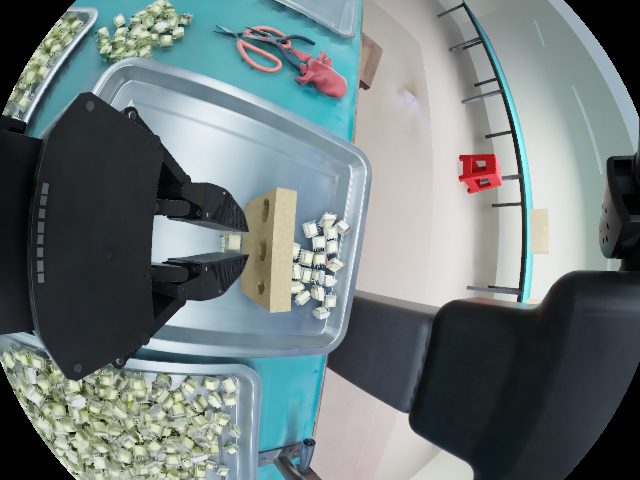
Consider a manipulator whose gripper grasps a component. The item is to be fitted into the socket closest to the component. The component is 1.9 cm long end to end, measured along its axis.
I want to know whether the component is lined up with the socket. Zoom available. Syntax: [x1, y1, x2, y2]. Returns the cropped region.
[180, 180, 280, 280]
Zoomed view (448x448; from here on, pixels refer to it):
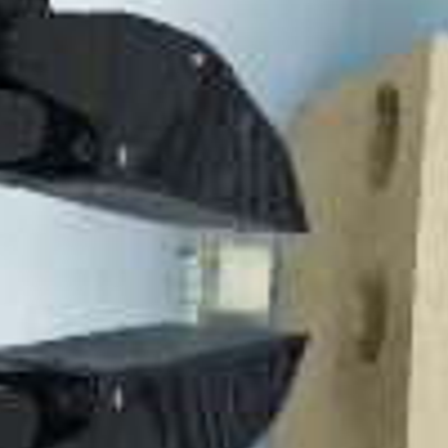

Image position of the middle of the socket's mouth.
(370, 307)

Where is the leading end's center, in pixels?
(267, 281)

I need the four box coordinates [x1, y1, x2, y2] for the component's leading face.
[257, 233, 277, 329]

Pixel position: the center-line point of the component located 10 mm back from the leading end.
(217, 278)

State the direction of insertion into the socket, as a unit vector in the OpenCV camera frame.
[0.82, 0.07, 0.56]

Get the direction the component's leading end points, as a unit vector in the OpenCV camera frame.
[0.73, 0.06, 0.68]

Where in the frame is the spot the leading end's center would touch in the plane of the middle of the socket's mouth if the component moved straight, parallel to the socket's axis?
(357, 287)

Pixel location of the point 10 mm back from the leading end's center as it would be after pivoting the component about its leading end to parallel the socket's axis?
(215, 278)

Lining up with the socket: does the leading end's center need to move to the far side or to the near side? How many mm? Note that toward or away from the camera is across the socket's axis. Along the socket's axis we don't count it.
Hard to tell from this view: probably between 12.0 mm to the near side and 2.0 mm to the near side. I'd look again from closer, or from another side.

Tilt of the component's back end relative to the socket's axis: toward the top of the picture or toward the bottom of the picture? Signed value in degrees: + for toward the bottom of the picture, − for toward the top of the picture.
0

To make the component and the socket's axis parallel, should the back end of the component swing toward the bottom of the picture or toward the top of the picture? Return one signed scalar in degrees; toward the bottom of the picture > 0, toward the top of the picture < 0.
0
